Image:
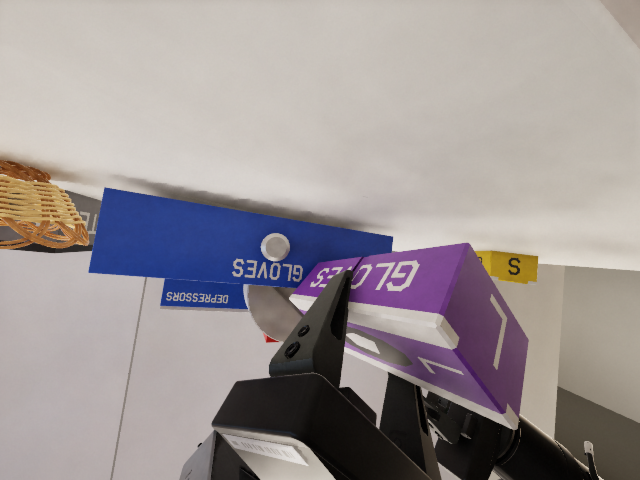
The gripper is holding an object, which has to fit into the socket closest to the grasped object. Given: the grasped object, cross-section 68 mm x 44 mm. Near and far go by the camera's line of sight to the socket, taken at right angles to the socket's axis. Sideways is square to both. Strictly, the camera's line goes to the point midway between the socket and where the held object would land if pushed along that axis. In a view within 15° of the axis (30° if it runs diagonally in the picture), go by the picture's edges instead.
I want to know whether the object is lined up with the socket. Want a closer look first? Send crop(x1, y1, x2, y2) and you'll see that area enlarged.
crop(190, 110, 560, 480)
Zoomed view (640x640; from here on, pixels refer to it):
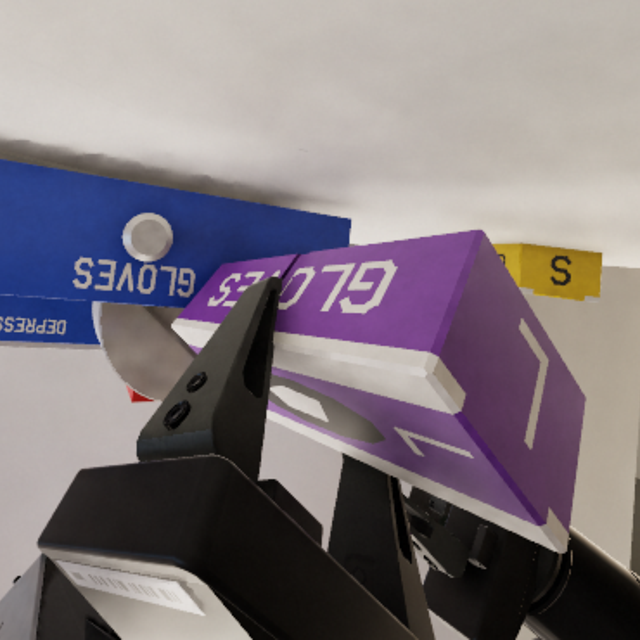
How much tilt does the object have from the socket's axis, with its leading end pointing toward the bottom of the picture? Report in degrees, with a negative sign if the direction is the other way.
11
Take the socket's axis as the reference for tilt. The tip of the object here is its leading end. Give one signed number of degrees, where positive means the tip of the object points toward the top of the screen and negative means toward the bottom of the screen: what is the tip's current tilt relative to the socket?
-11
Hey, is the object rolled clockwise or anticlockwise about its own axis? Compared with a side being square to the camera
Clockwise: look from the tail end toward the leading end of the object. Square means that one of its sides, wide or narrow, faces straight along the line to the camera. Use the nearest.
clockwise
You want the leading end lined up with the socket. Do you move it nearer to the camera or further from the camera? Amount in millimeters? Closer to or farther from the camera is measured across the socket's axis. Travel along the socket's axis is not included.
1.1 mm nearer
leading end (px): (237, 336)
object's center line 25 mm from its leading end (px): (266, 341)
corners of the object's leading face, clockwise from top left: (222, 262), (294, 345), (253, 412), (169, 325)
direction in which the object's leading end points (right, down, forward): [-0.52, 0.16, 0.84]
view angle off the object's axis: 34 degrees
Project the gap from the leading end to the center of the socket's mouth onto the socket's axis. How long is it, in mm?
Can't tell exactly at this size: about 47 to 74 mm. A closer look would settle it.
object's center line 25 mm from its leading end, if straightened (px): (262, 351)
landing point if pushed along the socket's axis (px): (196, 311)
